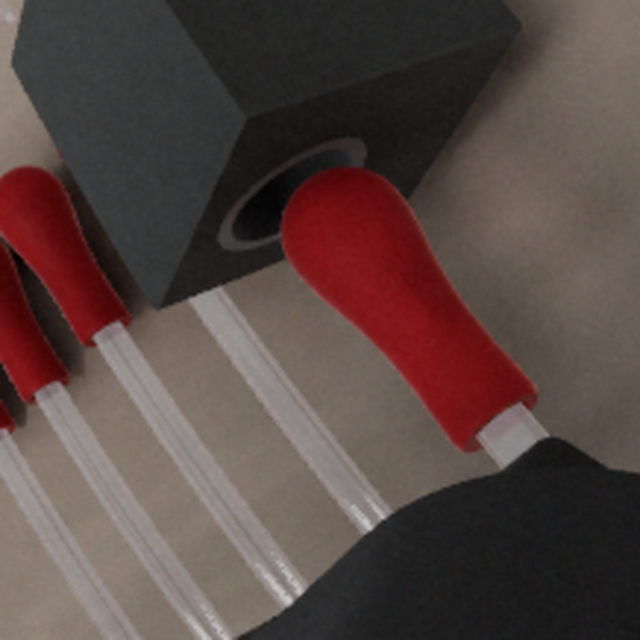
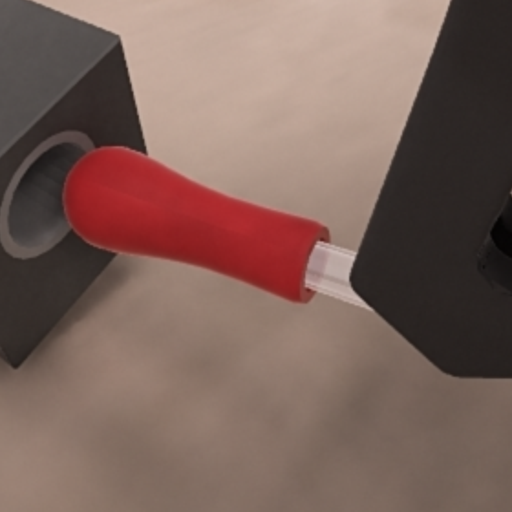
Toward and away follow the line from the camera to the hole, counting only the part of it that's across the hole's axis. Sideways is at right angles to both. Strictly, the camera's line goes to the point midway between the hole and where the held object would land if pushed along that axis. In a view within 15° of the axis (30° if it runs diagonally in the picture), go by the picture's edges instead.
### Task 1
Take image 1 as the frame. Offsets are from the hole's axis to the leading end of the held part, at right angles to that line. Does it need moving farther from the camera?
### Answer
Yes.
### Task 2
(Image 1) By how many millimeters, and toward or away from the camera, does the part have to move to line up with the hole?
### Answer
3 mm away from the camera.
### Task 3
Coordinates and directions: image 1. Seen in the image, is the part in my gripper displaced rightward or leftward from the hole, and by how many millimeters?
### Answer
Rightward, 2 mm
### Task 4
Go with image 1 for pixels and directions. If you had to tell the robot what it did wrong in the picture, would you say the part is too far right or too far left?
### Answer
I'd say it's too far right.
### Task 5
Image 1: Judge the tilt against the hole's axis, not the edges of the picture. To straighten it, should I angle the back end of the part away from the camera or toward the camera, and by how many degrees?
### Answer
Away from the camera, 10 degrees
